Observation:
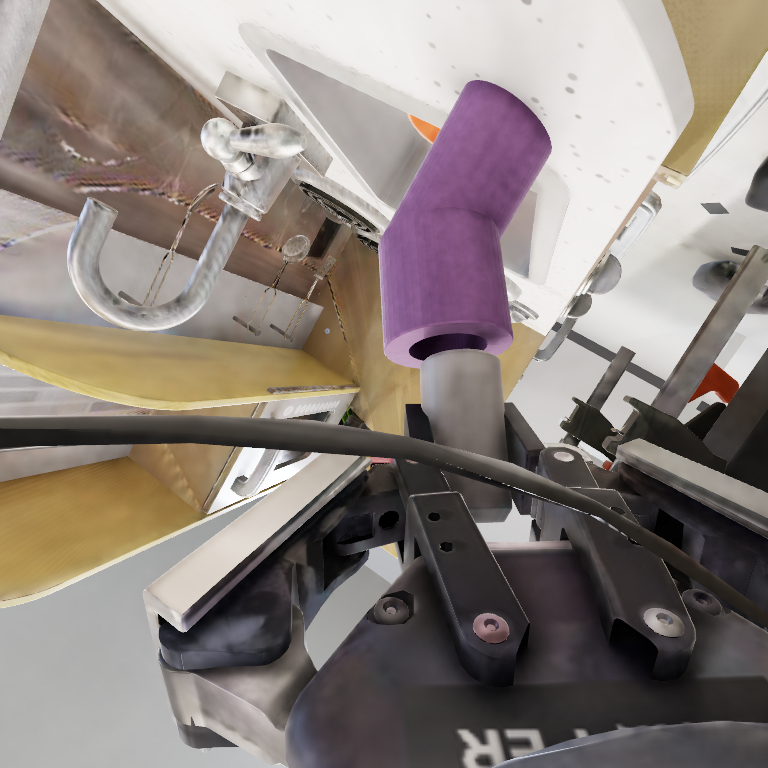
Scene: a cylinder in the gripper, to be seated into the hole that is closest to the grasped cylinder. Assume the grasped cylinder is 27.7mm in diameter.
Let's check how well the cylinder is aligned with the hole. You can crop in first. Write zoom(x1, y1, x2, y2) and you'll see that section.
zoom(310, 270, 600, 560)
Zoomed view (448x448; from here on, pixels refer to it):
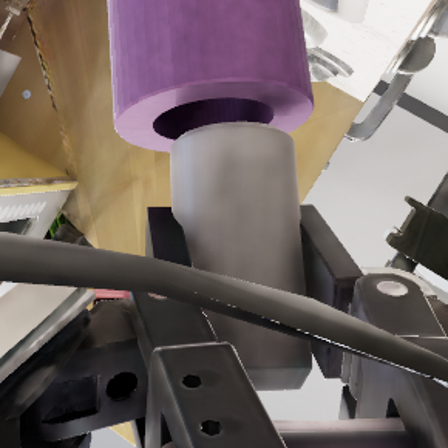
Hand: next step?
Tilt the cylinder's rear end 2.4° right, pivoting on its leading end. Shift the cylinder 3.7 mm left and 5.6 mm away from the camera. Then guide it straight in.
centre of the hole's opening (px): (212, 121)
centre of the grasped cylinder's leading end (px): (230, 139)
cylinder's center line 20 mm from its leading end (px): (235, 226)
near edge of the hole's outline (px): (210, 98)
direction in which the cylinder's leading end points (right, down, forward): [-0.01, -0.96, 0.26]
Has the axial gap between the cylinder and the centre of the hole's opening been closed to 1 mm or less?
no
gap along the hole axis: 6.7 mm
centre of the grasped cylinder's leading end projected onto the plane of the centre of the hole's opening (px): (227, 111)
